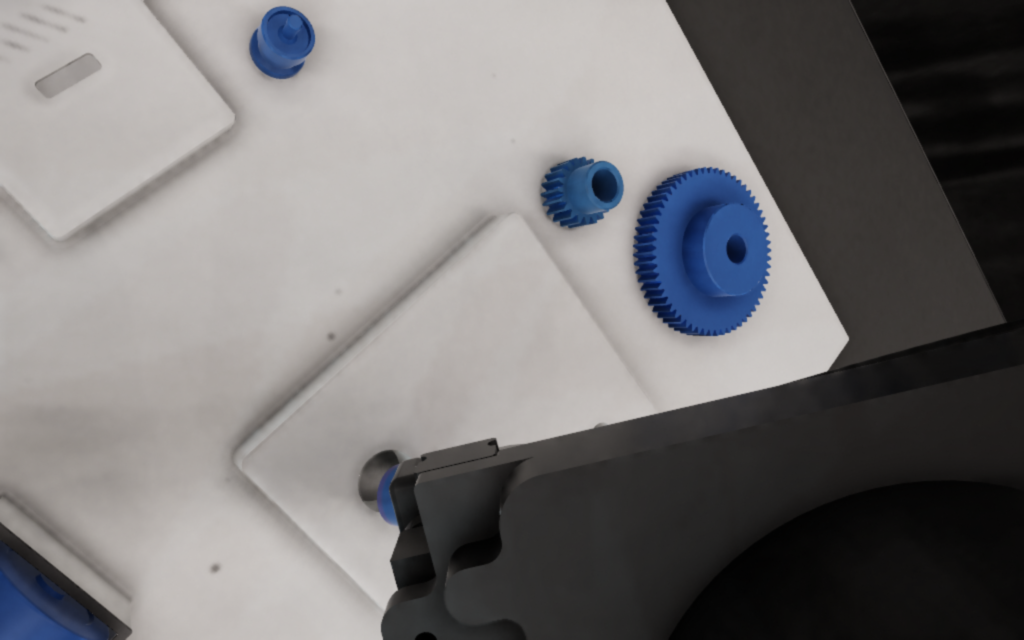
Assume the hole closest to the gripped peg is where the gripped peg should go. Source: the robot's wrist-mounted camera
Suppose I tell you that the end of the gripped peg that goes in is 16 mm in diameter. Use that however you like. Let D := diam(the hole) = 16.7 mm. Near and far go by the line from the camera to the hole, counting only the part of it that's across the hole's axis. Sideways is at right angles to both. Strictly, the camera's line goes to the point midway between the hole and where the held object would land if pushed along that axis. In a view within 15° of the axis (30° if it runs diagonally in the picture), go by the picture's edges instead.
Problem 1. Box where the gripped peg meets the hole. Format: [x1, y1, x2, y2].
[300, 410, 450, 560]
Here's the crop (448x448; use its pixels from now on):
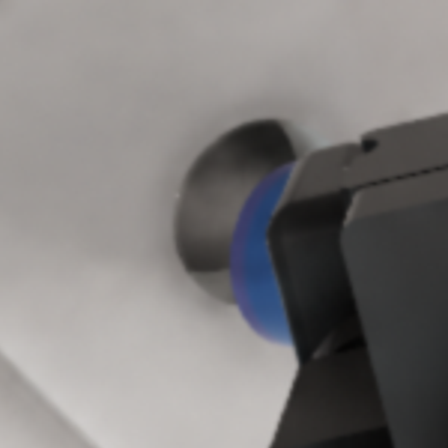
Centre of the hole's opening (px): [265, 212]
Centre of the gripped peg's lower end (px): [295, 252]
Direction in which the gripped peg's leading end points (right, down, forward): [-0.78, 0.10, 0.62]
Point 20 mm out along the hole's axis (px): [349, 260]
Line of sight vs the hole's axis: 24°
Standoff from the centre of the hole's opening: 5.8 mm
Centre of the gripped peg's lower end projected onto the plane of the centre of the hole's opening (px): [272, 239]
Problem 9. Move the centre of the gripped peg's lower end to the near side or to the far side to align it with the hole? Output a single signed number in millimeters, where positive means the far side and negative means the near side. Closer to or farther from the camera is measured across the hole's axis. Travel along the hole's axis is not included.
-2.0
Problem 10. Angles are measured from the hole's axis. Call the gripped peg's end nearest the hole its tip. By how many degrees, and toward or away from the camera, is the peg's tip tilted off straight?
15 degrees, toward the camera.
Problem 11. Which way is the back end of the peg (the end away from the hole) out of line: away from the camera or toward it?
Away from the camera
